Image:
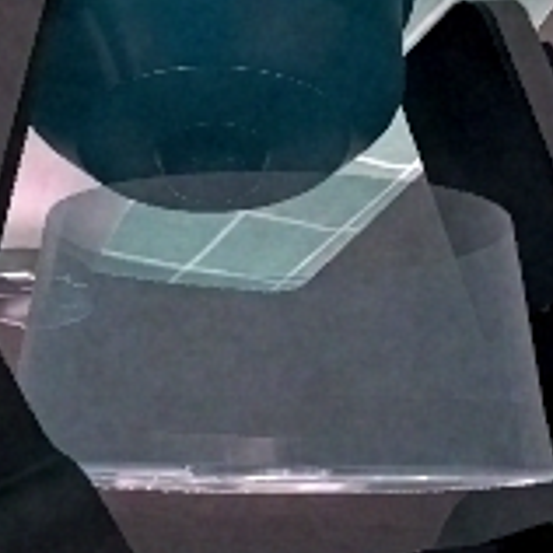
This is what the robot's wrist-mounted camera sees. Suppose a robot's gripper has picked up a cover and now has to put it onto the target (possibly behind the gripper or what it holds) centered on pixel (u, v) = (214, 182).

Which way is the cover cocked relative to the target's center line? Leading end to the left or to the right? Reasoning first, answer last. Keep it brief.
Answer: Leading end at (278, 233)
20 mm back along its center line: (277, 425)
If it were straight, that would be at (291, 414)
The difference has a component of 13.0 px to the left
At about 10.35 px/mm, that's 13.0 / 10.35 = 1.3 mm
Its rear end leans asin(1.3 / 20) = 4° that way, so its leading end points to the right
So: right
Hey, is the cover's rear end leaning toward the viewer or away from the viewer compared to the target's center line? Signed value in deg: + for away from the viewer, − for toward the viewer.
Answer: 15
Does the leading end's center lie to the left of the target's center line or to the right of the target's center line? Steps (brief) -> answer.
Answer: Leading end at (278, 233), target at (214, 182)
Gap along the axis ≈ 6.4 mm
Pushed straight on, it lands at (275, 180)
Its miss has a component of 60.6 px to the right
Scale that way ≈ 9.49 px/mm
Offset = 60.6 / 9.49 = 6.4 mm
So: right
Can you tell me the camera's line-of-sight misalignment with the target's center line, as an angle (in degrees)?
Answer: 60°
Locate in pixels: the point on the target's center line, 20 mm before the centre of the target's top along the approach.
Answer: (221, 357)
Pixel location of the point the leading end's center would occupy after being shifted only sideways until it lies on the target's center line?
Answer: (216, 235)
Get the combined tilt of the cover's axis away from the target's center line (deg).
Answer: 15°
